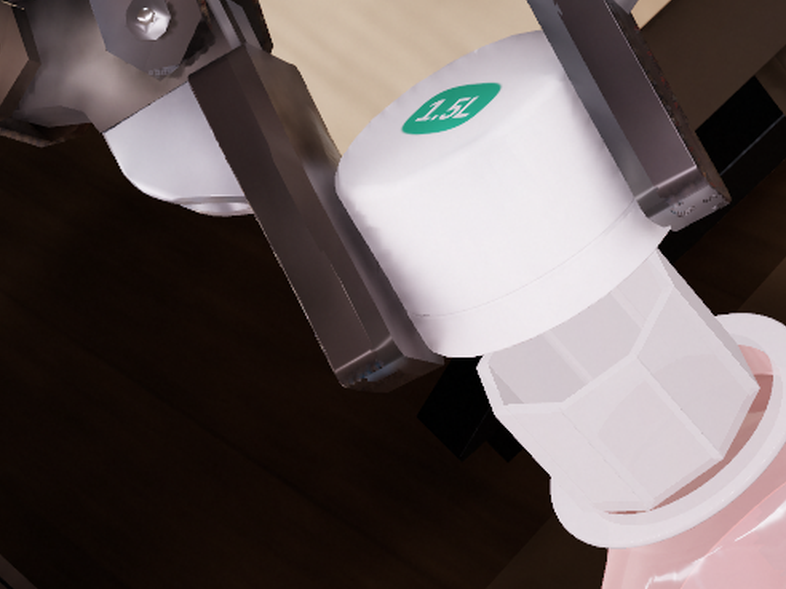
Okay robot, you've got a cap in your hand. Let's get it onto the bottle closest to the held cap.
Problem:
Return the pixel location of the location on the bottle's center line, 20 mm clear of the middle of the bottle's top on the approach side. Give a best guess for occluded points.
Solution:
[468, 209]
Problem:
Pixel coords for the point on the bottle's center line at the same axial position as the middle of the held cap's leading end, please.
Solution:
[535, 284]
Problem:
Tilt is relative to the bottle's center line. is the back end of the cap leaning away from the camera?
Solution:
yes
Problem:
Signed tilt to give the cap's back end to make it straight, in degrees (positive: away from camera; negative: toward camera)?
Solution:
-9°
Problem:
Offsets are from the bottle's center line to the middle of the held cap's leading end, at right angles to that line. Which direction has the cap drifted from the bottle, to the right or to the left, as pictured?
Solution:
It has drifted to the right.
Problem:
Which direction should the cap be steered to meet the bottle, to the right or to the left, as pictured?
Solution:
It should be steered to the left.
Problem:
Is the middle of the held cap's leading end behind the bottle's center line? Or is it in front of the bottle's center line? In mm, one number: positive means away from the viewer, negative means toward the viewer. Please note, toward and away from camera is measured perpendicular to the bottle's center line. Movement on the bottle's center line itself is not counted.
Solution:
0.3
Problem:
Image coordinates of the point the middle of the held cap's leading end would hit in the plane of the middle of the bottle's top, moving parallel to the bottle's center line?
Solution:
[588, 312]
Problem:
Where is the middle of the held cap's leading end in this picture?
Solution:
[550, 269]
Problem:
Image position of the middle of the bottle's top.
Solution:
[573, 328]
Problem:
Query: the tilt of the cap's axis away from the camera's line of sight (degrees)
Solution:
68
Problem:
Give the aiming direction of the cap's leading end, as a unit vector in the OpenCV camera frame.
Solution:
[0.54, 0.74, 0.39]
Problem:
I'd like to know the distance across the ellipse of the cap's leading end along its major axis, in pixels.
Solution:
295
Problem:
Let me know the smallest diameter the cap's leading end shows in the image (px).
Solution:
110
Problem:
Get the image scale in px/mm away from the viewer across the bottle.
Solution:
4.9
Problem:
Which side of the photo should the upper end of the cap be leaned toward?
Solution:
The left.
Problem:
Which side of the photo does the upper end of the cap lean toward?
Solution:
The right.
